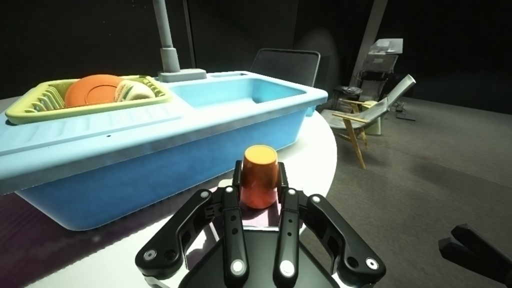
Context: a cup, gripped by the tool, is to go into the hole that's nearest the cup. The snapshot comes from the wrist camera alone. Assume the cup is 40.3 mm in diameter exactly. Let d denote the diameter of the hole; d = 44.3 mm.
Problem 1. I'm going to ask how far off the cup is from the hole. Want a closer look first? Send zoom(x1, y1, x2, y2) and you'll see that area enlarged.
zoom(200, 130, 300, 230)
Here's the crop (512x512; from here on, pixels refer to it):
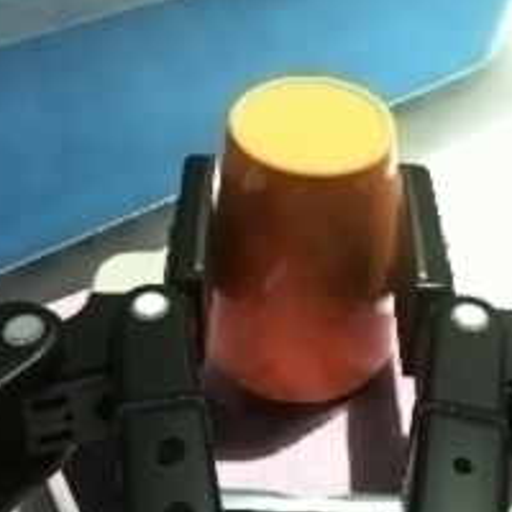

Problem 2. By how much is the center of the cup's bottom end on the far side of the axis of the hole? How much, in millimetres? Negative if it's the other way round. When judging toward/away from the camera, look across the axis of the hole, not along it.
-0.1
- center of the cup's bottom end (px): (297, 323)
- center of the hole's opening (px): (279, 332)
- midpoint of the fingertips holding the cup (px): (304, 192)
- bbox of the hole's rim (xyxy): [176, 261, 382, 419]
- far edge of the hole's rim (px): (283, 261)
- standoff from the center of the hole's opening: 3.1 mm
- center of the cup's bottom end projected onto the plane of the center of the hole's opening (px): (297, 333)
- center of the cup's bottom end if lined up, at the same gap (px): (280, 322)
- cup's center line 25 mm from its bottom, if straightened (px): (302, 233)
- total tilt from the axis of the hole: 2 deg
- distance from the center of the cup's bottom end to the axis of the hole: 3.8 mm
